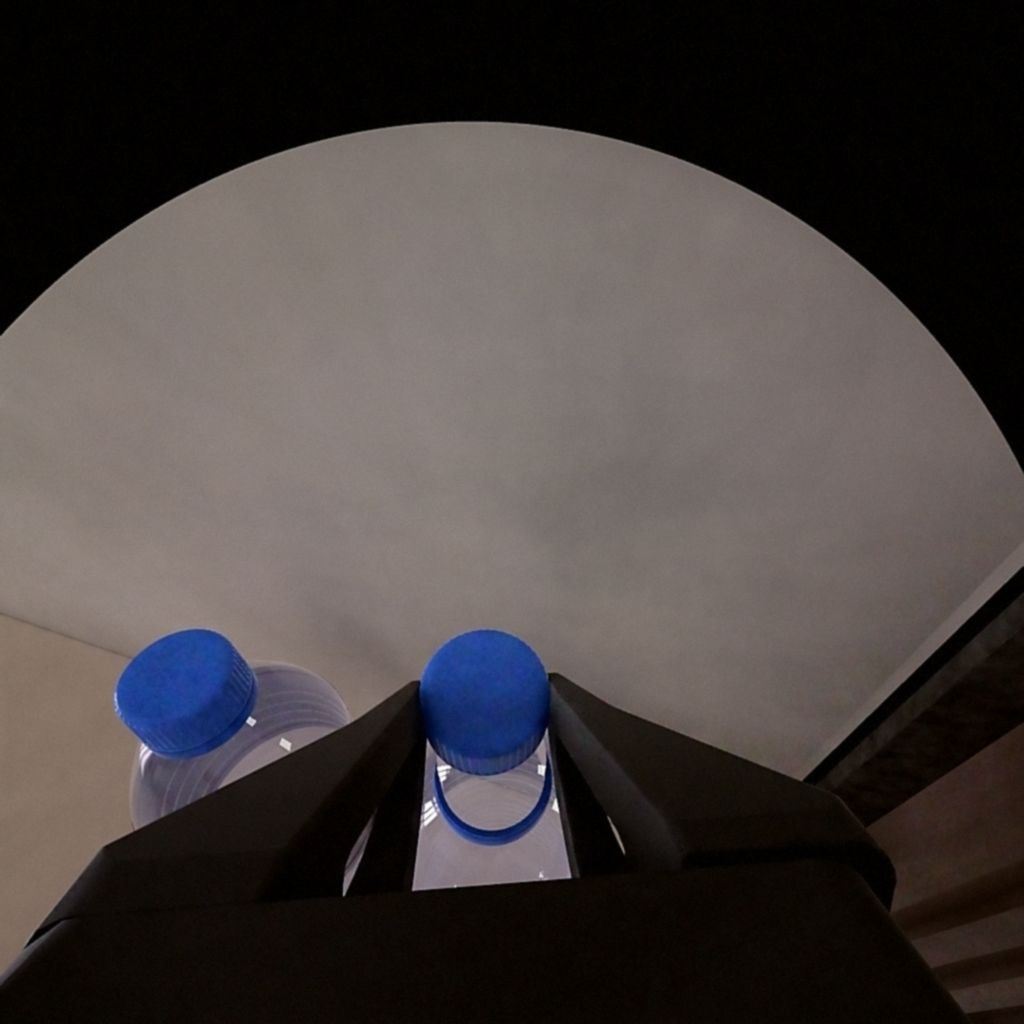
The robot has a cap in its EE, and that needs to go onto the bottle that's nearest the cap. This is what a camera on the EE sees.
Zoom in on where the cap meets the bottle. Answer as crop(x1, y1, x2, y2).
crop(300, 560, 610, 870)
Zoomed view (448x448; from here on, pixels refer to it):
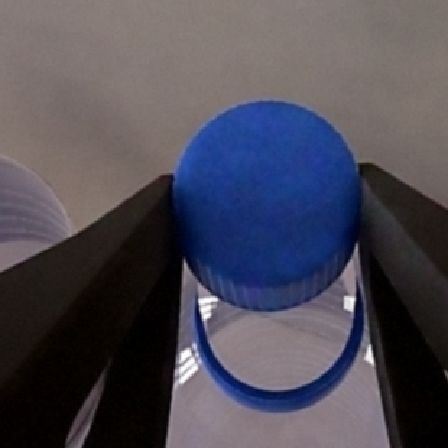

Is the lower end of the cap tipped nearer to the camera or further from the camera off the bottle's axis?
further

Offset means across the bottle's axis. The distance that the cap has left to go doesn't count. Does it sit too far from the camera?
Yes.
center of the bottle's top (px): [277, 281]
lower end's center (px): [268, 213]
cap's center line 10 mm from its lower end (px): [267, 190]
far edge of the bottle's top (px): [272, 206]
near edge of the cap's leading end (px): [275, 312]
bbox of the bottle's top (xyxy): [197, 206, 355, 367]
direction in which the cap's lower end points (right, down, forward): [-0.01, 0.63, 0.77]
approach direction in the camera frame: [0.00, 0.73, 0.69]
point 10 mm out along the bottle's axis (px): [275, 255]
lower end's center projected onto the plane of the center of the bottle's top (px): [270, 236]
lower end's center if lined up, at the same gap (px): [275, 259]
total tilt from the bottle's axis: 7 deg
